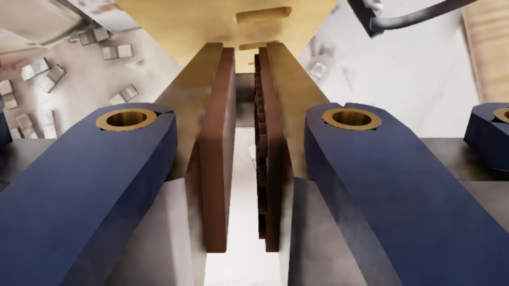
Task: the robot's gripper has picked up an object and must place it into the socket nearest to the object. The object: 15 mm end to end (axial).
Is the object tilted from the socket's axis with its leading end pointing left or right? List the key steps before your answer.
Leading end at (244, 73)
10 mm back along its center line: (244, 109)
If it were straight, that would be at (248, 109)
The difference has a component of 3.6 px left
At about 3.58 px/mm, that's 3.6 / 3.58 = 1.0 mm
Its back end leans asin(1.0 / 10) = 6° that way, so its leading end points right
So: right
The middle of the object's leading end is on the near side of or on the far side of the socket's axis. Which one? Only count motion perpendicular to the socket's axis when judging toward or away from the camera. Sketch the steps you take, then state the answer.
Leading end at (244, 73), socket at (258, 45)
Gap along the axis ≈ 7.9 mm
Pushed straight in, it lands at (240, 45)
Its miss has a component of 2.8 px to the near side
Scale that way ≈ 0.77 px/mm
Offset = 2.8 / 0.77 = 3.6 mm
So: near side
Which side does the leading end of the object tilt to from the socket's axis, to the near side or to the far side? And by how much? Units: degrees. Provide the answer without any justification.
far side, 5°
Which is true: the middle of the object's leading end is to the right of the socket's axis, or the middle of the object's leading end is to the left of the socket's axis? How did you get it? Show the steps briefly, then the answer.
Leading end at (244, 73), socket at (258, 45)
Gap along the axis ≈ 7.9 mm
Pushed straight in, it lands at (240, 45)
Its miss has a component of 17.8 px left
Scale that way ≈ 3.53 px/mm
Offset = 17.8 / 3.53 = 5.0 mm
So: left
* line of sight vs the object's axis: 78°
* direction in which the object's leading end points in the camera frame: [-0.03, -1.00, 0.03]
